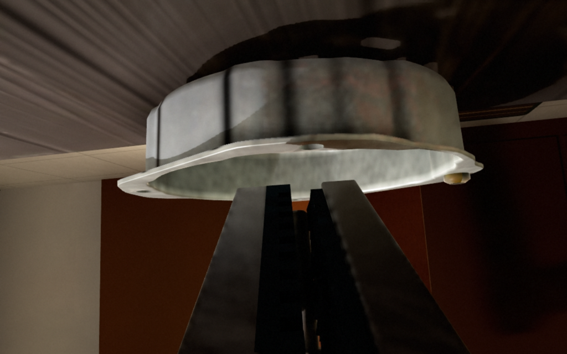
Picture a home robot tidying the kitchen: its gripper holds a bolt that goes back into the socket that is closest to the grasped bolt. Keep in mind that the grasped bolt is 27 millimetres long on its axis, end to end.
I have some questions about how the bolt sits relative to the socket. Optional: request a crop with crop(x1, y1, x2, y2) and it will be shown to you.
crop(160, 54, 460, 354)
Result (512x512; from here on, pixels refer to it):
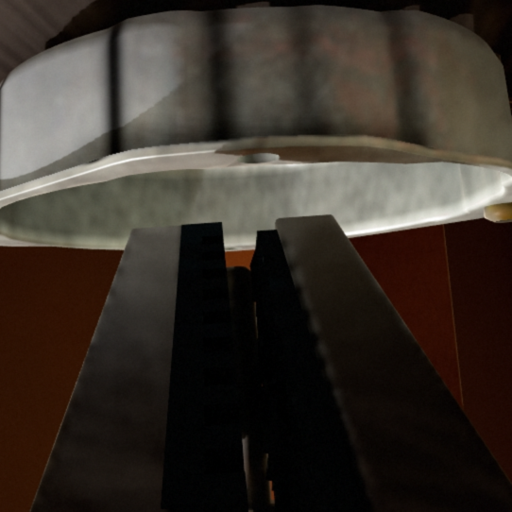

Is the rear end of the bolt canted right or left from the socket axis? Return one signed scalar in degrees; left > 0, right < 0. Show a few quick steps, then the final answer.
Leading end at (233, 268)
20 mm back along its center line: (247, 456)
If it were straight, that would be at (244, 454)
The difference has a component of 3.2 px right
At about 9.41 px/mm, that's 3.2 / 9.41 = 0.3 mm
Its rear end leans asin(0.3 / 20) = 1° that way, so its leading end points left
Answer: -1

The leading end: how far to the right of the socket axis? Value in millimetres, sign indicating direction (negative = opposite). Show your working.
Leading end at (233, 268), socket at (258, 158)
Gap along the axis ≈ 11.6 mm
Pushed straight in, it lands at (227, 167)
Its miss has a component of 31.3 px left
Scale that way ≈ 8.92 px/mm
Offset = 31.3 / 8.92 = 3.5 mm
Answer: -3.5

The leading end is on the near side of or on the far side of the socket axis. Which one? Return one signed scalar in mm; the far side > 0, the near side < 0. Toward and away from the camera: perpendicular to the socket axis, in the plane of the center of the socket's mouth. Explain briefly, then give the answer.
Leading end at (233, 268), socket at (258, 158)
Gap along the axis ≈ 11.6 mm
Pushed straight in, it lands at (227, 167)
Its miss has a component of 6.7 px to the far side
Scale that way ≈ 1.98 px/mm
Offset = 6.7 / 1.98 = 3.4 mm
Answer: 3.4

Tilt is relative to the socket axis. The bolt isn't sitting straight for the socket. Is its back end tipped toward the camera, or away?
Toward

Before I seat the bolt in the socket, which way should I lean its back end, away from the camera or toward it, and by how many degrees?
Away from the camera, by 5 degrees.
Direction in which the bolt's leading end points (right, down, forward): [-0.07, -0.97, 0.25]
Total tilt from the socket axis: 5°
